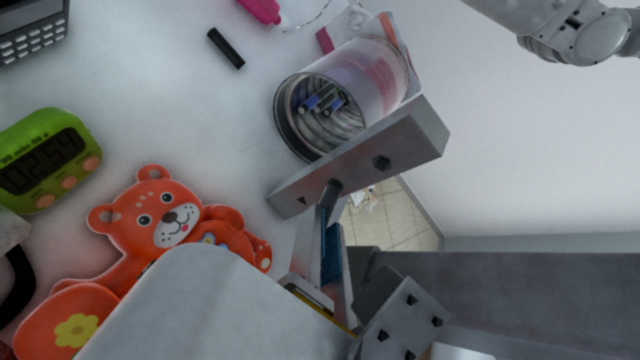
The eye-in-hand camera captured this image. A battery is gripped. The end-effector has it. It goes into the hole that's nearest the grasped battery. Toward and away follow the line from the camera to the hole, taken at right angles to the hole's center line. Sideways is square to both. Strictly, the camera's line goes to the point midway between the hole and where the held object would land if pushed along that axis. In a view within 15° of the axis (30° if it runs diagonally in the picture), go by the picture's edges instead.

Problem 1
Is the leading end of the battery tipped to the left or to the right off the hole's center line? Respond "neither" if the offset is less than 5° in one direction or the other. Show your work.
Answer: Leading end at [333, 189]
20 mm back along its center line: [325, 207]
If it were straight, that would be at [322, 204]
The difference has a component of 3.9 px to the right
At about 1.21 px/mm, that's 3.9 / 1.21 = 3.2 mm
Its rear end leans asin(3.2 / 20) = 9° that way, so its leading end points to the left
Final answer: left

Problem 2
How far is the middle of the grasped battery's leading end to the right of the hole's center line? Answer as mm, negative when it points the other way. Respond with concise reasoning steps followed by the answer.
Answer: Leading end at [333, 189], hole at [335, 185]
Gap along the axis ≈ 10.4 mm
Pushed straight in, it lands at [338, 182]
Its miss has a component of 1.4 px to the right
Scale that way ≈ 1.1 px/mm
Offset = 1.4 / 1.1 = 1.3 mm
Final answer: 1.3

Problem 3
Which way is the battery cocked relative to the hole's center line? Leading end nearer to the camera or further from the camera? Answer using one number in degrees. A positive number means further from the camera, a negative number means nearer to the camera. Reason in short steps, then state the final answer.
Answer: Leading end at [333, 189]
20 mm back along its center line: [325, 207]
If it were straight, that would be at [322, 204]
The difference has a component of 0.1 px further from the camera
At about 0.7 px/mm, that's 0.1 / 0.7 = 0.1 mm
Its rear end leans asin(0.1 / 20) = 0° that way
Final answer: 0

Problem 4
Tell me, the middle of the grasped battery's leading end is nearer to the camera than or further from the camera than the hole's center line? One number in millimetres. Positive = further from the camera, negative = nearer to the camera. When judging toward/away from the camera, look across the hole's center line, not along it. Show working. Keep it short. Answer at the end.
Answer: Leading end at [333, 189], hole at [335, 185]
Gap along the axis ≈ 10.4 mm
Pushed straight in, it lands at [338, 182]
Its miss has a component of 4.3 px nearer to the camera
Scale that way ≈ 0.72 px/mm
Offset = 4.3 / 0.72 = 6.0 mm
Final answer: -6.0
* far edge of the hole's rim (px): [331, 189]
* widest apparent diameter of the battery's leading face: 15 px
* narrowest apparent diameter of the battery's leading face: 9 px
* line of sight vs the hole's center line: 50°
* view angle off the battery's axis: 52°
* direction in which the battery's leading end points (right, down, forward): [0.35, -0.69, 0.63]
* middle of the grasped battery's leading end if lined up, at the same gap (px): [329, 192]
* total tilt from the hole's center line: 9°
